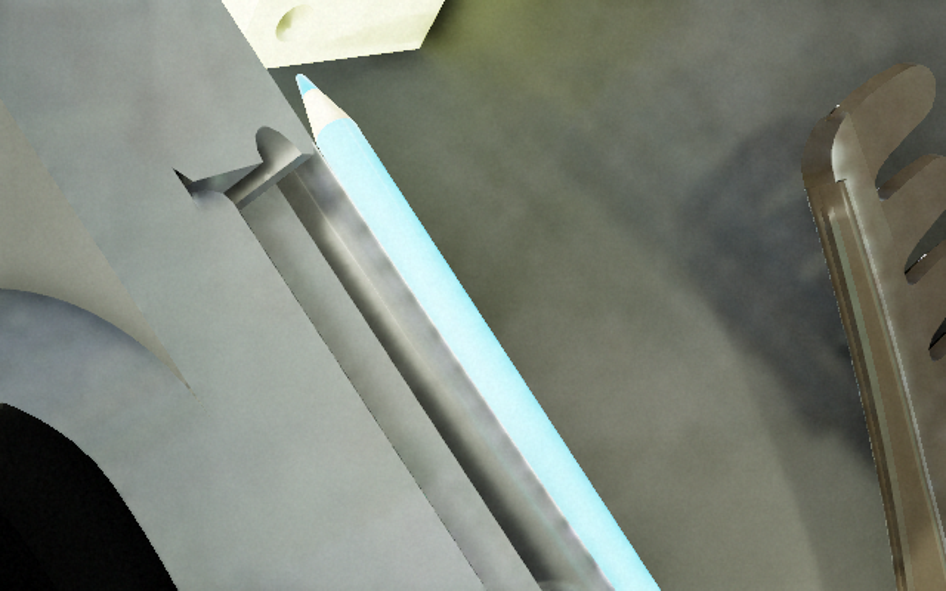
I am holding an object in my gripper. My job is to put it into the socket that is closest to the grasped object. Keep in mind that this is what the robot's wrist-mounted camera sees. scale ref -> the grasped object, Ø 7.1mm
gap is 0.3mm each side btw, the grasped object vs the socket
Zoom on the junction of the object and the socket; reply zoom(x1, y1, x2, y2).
zoom(170, 0, 450, 280)
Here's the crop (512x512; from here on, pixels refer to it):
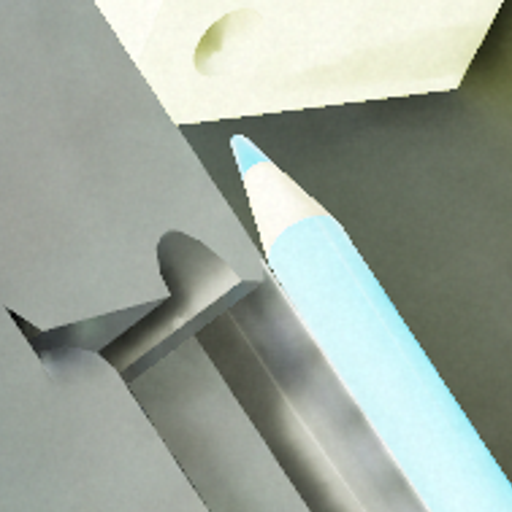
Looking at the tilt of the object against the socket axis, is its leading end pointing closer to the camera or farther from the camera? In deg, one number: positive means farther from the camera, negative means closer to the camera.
+11
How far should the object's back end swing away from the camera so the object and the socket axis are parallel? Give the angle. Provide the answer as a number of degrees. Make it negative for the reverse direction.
+11
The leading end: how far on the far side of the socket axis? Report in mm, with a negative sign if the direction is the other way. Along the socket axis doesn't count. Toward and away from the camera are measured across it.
+3
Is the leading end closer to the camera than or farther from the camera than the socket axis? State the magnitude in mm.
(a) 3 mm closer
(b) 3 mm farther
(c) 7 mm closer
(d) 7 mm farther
b
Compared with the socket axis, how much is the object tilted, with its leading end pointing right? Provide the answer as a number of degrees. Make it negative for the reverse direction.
+7
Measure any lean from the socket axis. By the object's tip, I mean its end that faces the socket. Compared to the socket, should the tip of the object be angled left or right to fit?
Left.
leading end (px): [236, 137]
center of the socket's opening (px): [228, 42]
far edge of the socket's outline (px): [244, 61]
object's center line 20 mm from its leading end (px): [332, 288]
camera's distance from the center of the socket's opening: 19.2 cm
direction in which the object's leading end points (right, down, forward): [-0.49, -0.74, 0.46]
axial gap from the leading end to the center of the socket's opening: 6 mm
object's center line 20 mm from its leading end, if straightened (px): [370, 286]
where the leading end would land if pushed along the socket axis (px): [198, 96]
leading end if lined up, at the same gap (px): [267, 84]
